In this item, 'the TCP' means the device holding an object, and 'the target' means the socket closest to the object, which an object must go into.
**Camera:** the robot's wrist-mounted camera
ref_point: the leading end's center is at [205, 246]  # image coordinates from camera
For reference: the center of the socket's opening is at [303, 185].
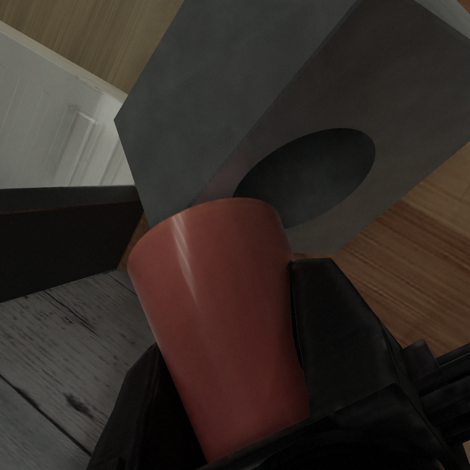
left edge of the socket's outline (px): [233, 218]
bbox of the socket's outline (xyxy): [230, 128, 375, 231]
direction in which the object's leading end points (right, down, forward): [-0.34, -0.81, 0.47]
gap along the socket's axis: 11.0 mm
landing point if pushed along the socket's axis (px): [192, 214]
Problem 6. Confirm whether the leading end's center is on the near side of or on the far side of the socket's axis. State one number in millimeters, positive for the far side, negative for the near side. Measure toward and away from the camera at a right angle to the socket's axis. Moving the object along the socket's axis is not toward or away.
-11.4
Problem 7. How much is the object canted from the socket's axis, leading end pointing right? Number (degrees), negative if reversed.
0
